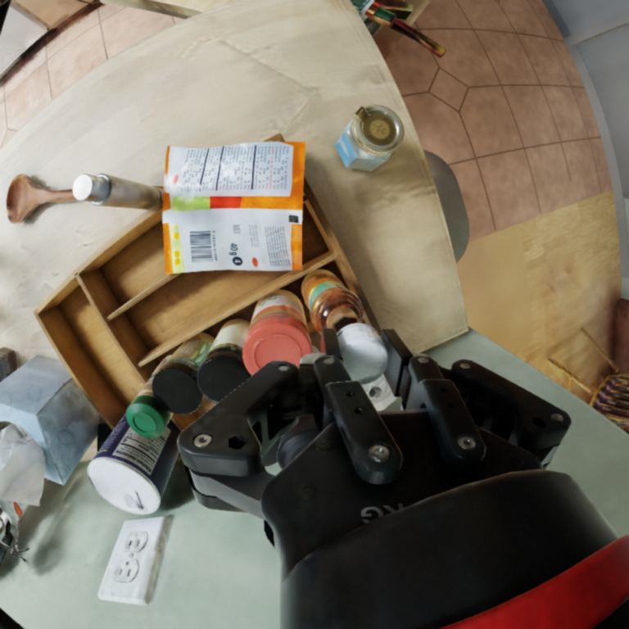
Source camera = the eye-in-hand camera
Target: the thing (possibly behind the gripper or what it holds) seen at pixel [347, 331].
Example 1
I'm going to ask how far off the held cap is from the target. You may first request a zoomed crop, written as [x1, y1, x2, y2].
[290, 280, 400, 390]
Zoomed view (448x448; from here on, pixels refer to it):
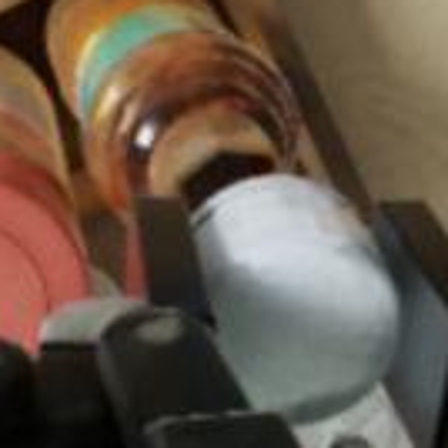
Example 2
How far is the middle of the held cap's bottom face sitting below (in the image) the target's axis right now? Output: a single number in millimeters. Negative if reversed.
-2.8
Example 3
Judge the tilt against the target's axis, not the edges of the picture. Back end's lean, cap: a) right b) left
b
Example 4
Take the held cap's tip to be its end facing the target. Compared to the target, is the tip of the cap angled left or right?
Right.
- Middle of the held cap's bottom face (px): (272, 274)
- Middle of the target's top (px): (236, 209)
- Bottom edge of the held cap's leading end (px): (267, 369)
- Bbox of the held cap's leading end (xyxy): [167, 174, 374, 369]
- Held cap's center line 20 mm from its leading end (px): (298, 335)
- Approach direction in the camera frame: [-0.10, -0.28, 0.95]
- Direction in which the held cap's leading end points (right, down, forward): [-0.04, -0.28, 0.96]
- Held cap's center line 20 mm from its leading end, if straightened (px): (308, 335)
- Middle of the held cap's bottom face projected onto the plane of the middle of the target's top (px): (223, 194)
